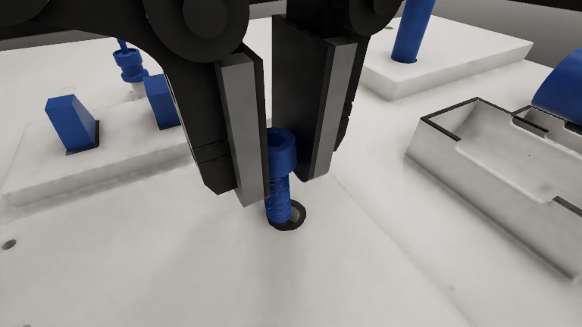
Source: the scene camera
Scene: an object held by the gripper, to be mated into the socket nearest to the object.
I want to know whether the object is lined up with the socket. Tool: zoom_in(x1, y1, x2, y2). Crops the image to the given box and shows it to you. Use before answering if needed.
zoom_in(220, 130, 330, 240)
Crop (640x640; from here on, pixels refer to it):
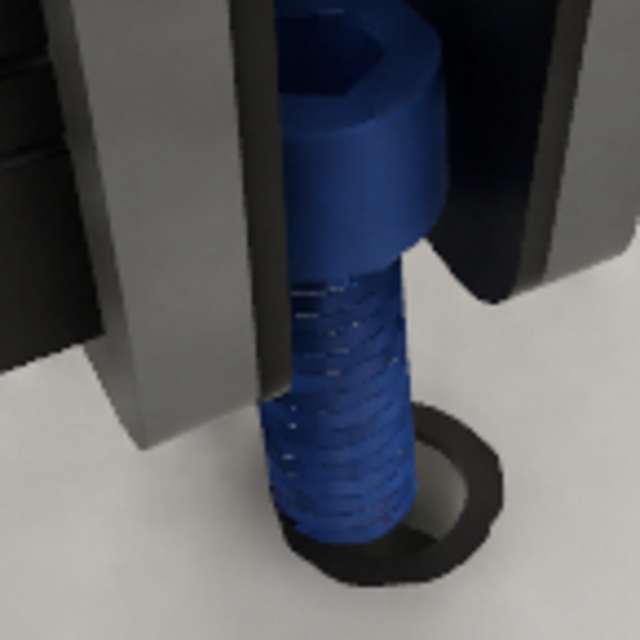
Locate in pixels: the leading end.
[344, 486]
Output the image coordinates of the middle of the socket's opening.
[387, 488]
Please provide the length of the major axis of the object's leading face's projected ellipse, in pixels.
146 px
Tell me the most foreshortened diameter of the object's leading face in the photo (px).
111 px
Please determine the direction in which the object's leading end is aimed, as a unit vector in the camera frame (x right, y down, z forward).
[0.03, 0.79, 0.61]
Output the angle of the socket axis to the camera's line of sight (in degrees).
35°
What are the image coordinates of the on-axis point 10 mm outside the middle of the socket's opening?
[386, 373]
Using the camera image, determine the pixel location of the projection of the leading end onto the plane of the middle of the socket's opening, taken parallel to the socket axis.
[344, 493]
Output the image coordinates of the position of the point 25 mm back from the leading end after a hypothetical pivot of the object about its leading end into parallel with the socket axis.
[330, 149]
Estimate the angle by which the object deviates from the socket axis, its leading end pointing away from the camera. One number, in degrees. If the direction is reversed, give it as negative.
-6
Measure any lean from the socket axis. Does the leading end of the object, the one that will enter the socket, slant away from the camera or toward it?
toward
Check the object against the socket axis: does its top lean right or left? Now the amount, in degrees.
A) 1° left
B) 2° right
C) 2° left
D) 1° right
C
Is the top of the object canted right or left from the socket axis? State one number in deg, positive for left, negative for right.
2
